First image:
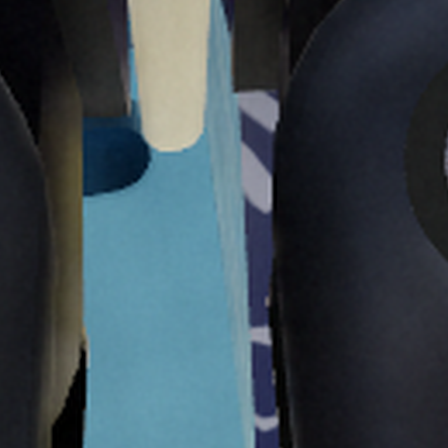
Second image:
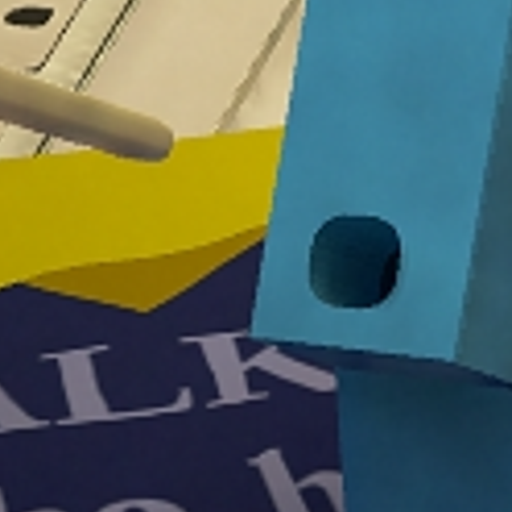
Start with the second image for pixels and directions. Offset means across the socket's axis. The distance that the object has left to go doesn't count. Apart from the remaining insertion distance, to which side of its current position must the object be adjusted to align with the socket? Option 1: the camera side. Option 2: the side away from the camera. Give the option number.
1

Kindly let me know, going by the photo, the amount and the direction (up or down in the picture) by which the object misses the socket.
Up, 4 mm

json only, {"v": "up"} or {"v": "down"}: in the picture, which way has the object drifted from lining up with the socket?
{"v": "up"}

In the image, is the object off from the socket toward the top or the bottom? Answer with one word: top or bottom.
top

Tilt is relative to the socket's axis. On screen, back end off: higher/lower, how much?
Lower, 2°

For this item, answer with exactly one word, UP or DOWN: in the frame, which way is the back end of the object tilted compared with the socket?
DOWN

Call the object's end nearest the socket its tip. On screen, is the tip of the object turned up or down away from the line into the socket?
up
